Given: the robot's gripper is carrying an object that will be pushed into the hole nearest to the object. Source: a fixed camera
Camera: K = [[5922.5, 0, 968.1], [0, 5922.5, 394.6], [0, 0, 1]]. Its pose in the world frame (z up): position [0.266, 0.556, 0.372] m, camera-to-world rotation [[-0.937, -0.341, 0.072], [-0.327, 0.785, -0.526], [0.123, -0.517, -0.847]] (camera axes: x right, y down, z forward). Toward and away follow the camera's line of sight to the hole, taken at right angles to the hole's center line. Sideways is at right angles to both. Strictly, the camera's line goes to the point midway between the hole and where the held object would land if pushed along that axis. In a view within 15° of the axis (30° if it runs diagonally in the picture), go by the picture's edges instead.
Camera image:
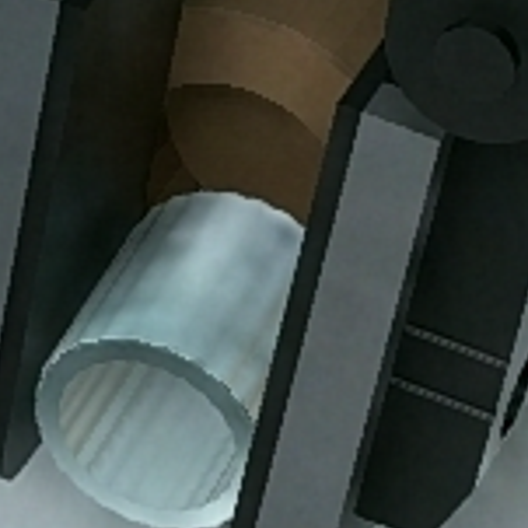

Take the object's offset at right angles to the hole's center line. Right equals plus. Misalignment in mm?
4 mm
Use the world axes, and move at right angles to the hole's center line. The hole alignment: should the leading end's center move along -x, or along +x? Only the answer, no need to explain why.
+x
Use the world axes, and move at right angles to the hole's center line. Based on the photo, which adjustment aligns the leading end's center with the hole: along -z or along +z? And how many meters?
+z, 0.004 m
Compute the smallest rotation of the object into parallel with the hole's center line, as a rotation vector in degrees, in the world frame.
[8, 0, 0]
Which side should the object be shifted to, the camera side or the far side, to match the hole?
The camera side, 4 mm.
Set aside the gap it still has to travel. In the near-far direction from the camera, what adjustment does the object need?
Move it nearer the camera.
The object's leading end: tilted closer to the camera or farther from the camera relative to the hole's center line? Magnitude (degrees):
Closer, 7 degrees
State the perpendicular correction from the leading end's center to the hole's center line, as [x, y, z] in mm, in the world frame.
[2.7, -2.0, 4.4]
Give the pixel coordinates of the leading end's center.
x=243, y=282
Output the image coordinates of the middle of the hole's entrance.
x=229, y=194
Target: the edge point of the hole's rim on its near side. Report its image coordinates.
x=289, y=110
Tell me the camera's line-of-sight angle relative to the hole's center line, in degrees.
36 degrees
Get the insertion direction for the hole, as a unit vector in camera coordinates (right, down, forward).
[0.25, -0.50, 0.83]
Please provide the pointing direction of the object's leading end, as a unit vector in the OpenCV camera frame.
[0.28, -0.60, 0.75]
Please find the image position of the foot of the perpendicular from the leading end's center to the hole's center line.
x=218, y=208
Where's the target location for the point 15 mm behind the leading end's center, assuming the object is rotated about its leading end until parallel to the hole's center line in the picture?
x=161, y=397
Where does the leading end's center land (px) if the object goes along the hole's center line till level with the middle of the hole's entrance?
x=254, y=268
